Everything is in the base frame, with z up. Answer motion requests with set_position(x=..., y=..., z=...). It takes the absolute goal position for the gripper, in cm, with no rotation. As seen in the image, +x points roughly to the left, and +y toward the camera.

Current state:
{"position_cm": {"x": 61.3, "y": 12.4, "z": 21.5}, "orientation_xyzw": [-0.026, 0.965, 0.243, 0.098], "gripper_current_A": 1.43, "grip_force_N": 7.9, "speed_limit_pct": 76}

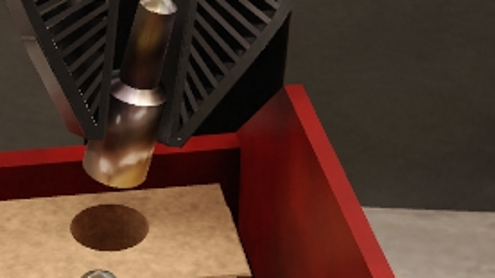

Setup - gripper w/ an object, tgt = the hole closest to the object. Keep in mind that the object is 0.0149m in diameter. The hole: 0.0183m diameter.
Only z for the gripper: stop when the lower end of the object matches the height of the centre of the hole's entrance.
set_position(x=61.3, y=12.4, z=20.3)
